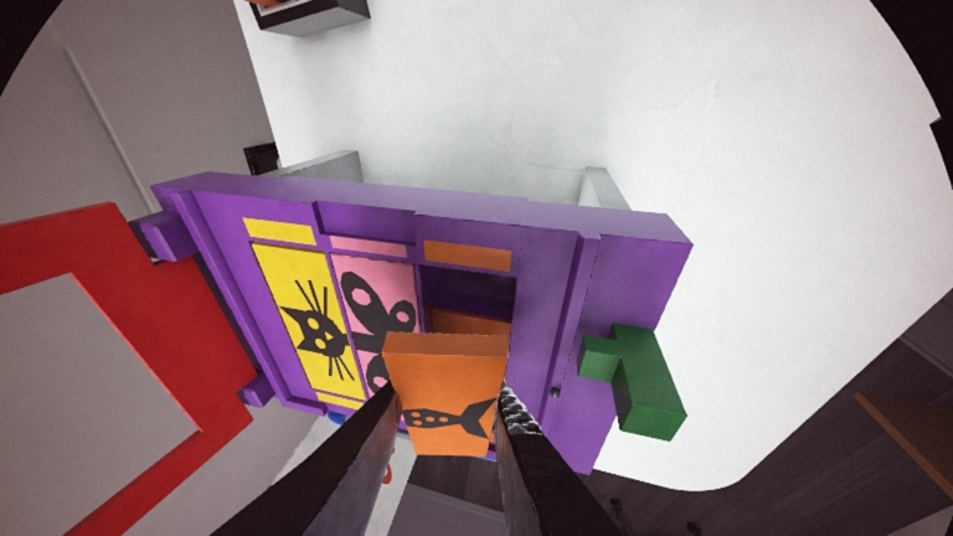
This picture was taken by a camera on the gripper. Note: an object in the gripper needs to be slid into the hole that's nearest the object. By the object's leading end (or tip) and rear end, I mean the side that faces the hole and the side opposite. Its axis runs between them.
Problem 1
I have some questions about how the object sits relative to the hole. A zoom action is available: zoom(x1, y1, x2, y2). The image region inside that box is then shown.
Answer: zoom(240, 196, 580, 536)
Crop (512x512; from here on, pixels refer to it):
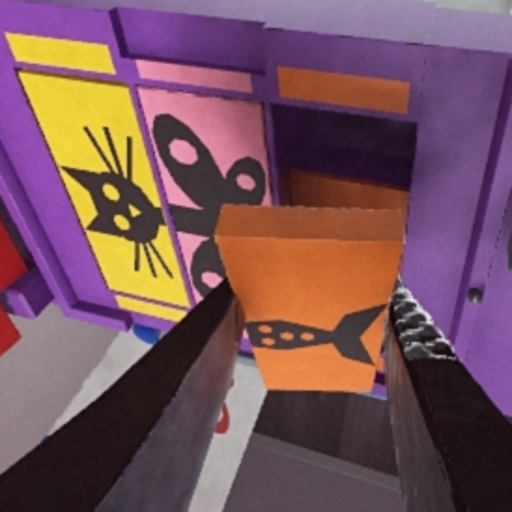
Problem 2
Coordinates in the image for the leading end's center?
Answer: (317, 308)
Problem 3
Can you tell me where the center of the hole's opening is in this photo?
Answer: (341, 251)
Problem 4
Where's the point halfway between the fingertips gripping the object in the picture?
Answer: (316, 295)
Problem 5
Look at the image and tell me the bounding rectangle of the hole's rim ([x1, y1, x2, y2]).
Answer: [269, 102, 419, 357]
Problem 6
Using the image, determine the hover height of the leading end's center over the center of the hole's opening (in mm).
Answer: 17.1 mm
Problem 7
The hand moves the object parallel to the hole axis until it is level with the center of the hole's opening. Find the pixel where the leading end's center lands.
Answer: (334, 256)
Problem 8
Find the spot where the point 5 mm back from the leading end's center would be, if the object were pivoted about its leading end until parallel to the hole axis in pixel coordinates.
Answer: (311, 325)
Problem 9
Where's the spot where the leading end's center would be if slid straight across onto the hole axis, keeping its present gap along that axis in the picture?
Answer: (324, 303)
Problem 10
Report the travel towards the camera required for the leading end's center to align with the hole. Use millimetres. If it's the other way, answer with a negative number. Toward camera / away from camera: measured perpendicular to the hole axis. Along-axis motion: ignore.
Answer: 3.1
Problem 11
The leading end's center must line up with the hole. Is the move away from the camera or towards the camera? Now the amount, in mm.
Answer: Towards, 3.1 mm
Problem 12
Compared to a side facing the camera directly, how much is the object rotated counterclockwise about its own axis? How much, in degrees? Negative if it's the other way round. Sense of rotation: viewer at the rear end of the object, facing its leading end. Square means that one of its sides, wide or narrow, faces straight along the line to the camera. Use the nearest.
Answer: 3
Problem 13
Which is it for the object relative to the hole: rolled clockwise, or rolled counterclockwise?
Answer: Clockwise
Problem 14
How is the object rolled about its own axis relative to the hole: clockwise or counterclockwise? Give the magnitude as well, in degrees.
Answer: Clockwise, 3°
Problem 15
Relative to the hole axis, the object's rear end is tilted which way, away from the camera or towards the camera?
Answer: Away
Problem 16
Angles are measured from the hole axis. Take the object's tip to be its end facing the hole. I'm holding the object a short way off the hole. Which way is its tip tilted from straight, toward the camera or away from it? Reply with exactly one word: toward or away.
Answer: toward
